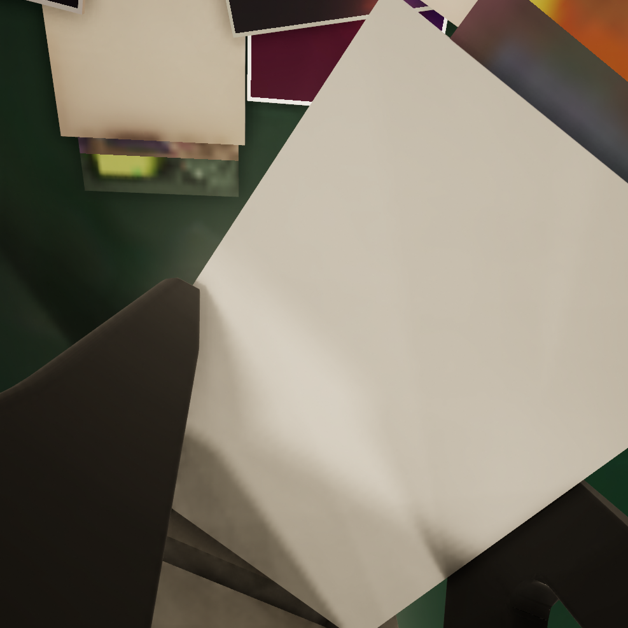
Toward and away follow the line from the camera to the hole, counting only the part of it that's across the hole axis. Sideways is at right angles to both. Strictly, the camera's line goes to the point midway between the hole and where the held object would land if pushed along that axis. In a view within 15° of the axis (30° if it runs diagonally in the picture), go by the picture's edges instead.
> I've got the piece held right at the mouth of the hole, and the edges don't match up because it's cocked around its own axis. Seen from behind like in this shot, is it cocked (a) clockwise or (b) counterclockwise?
a

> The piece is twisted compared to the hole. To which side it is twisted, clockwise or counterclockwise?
Clockwise

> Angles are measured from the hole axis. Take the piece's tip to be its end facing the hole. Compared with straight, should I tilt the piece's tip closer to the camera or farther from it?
Closer to the camera.

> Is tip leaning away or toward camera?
away

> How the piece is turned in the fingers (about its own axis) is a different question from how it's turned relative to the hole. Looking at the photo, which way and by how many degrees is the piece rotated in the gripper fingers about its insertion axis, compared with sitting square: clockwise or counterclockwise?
clockwise, 16°

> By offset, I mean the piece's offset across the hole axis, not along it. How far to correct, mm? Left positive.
-2.5 mm

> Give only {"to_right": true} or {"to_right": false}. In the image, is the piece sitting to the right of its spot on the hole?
{"to_right": false}

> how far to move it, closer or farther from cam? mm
farther, 6.6 mm

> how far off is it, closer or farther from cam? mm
closer, 6.6 mm

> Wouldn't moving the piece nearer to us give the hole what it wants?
No
